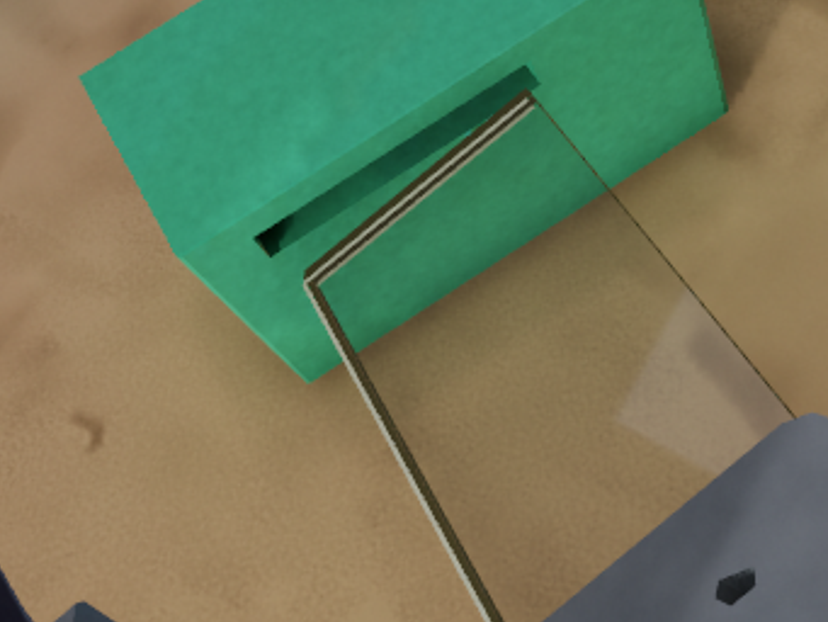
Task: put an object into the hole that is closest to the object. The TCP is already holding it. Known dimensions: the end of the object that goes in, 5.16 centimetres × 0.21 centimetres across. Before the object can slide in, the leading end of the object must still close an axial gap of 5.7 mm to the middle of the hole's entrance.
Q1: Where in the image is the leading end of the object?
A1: (414, 182)

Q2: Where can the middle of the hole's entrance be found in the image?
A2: (399, 159)

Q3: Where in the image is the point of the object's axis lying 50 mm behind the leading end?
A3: (544, 377)

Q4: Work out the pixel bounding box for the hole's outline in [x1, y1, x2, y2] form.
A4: [252, 60, 540, 257]

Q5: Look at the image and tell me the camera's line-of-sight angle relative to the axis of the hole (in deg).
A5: 51°

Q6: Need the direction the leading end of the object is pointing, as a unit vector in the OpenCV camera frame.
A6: [-0.49, -0.69, 0.53]

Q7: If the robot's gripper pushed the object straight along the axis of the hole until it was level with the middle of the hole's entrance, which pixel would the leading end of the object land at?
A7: (399, 160)

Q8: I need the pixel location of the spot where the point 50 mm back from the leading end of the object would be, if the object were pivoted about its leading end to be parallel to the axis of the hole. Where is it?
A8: (558, 397)

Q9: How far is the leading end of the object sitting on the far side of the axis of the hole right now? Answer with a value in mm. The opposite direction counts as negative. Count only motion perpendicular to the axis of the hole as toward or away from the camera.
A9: 0

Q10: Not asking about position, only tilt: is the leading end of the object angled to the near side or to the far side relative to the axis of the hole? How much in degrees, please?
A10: Far side, 8°

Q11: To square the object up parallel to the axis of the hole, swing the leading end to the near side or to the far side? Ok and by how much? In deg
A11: Near side, 8°

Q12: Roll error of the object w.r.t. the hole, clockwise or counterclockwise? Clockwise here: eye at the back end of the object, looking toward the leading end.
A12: Counterclockwise
